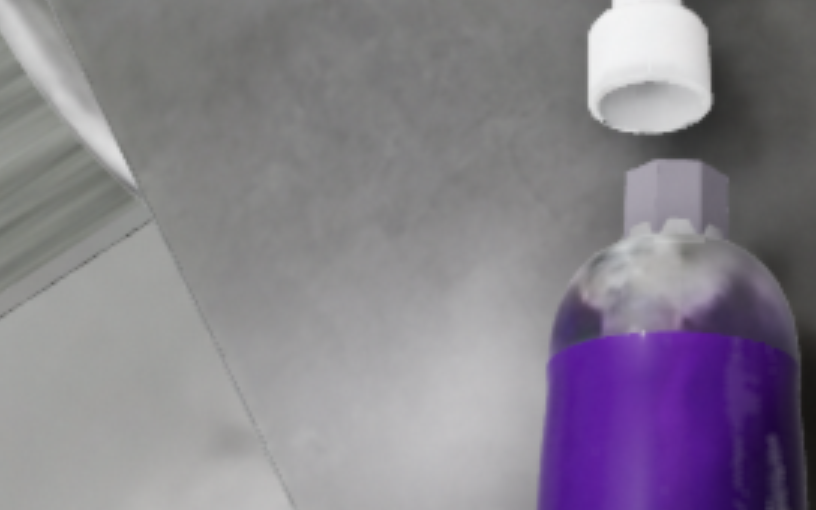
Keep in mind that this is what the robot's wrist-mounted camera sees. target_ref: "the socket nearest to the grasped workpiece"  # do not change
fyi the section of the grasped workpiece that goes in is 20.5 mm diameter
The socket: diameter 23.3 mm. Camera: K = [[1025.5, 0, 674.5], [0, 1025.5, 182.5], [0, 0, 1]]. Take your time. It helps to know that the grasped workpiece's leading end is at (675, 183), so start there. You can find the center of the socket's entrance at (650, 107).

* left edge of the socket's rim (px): (597, 109)
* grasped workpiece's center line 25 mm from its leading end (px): (674, 297)
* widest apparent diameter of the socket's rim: 106 px
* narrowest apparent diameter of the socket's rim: 49 px
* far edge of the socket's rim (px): (652, 130)
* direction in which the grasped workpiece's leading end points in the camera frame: [0.01, -0.89, 0.46]
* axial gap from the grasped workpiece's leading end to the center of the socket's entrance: 21.5 mm
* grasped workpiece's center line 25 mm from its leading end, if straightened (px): (680, 300)
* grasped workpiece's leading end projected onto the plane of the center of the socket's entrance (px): (671, 91)
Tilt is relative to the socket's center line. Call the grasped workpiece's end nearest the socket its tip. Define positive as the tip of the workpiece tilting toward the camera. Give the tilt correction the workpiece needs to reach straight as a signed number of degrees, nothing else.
5
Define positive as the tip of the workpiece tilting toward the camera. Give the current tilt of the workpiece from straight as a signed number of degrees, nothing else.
-5
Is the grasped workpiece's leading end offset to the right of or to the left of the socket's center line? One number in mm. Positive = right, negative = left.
4.7
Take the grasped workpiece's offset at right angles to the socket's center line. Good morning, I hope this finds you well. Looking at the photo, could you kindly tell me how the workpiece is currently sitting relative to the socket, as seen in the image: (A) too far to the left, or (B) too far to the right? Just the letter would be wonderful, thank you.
B
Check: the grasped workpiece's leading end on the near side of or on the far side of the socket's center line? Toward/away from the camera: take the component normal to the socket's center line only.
near side
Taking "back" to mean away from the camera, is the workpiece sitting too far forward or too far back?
too far forward
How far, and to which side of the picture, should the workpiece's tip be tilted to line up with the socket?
3° to the left
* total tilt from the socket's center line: 5 degrees
